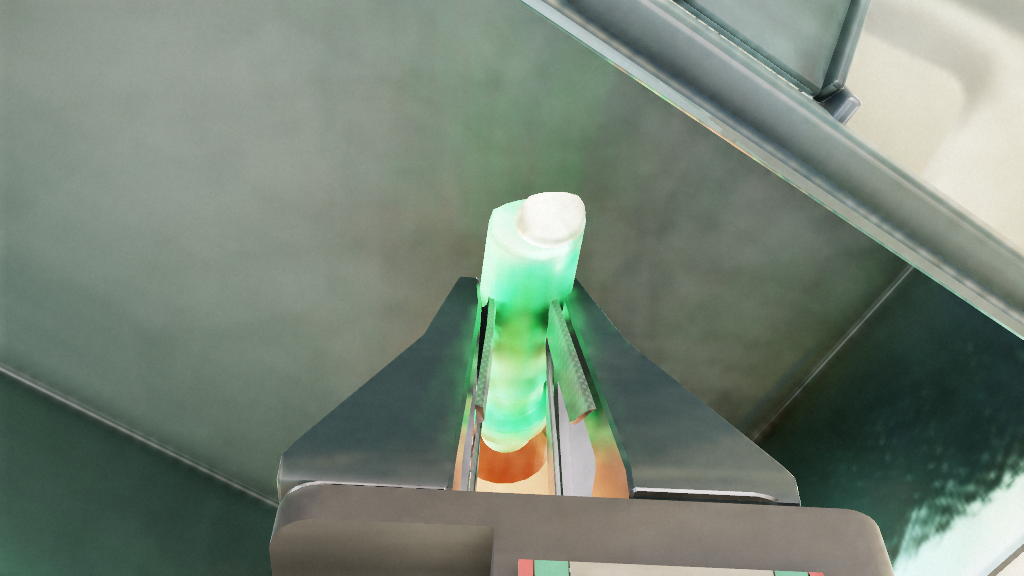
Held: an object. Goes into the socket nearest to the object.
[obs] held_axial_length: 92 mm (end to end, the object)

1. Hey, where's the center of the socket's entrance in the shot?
(505, 449)
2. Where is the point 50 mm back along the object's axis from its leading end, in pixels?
(521, 333)
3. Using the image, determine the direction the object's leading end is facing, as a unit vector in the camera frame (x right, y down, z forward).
[-0.06, 0.49, 0.87]
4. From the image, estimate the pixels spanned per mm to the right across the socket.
4.3
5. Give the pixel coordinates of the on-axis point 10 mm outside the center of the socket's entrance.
(508, 422)
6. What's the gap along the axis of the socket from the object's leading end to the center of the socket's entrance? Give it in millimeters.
1.5 mm
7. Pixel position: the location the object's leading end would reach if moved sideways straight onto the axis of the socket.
(505, 445)
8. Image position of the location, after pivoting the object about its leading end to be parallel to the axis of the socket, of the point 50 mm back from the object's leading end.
(523, 276)
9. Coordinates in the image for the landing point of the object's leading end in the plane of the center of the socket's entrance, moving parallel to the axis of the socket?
(506, 434)
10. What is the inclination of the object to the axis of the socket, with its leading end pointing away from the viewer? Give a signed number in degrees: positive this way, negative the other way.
16
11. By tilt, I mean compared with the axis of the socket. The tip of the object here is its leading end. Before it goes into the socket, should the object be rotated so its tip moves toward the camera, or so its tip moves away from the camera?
It should be rotated so its tip moves toward the camera.
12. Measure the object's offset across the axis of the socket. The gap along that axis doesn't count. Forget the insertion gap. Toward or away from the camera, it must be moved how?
Toward the camera
